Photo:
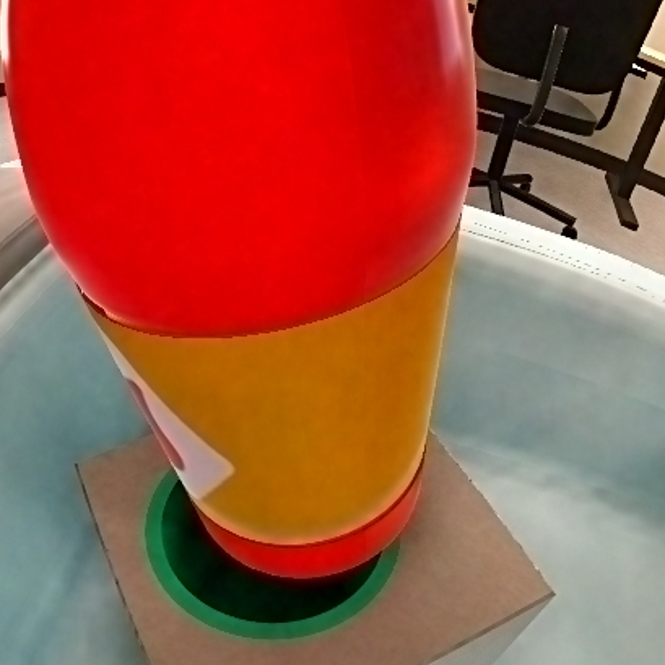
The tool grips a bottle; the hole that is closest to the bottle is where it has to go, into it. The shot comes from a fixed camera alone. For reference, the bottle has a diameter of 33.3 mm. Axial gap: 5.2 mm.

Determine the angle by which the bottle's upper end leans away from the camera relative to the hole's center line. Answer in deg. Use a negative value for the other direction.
-9
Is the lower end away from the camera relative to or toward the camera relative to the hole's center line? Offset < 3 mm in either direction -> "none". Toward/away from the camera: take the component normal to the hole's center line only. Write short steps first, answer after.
Lower end at (306, 475), hole at (273, 519)
Gap along the axis ≈ 5.2 mm
Pushed straight in, it lands at (304, 496)
Its miss has a component of 24.5 px away from the camera
Scale that way ≈ 5.32 px/mm
Offset = 24.5 / 5.32 = 4.6 mm
=> away
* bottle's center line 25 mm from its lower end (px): (287, 367)
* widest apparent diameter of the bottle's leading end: 221 px
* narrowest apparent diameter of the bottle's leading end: 192 px
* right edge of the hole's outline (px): (384, 526)
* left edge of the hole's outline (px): (162, 514)
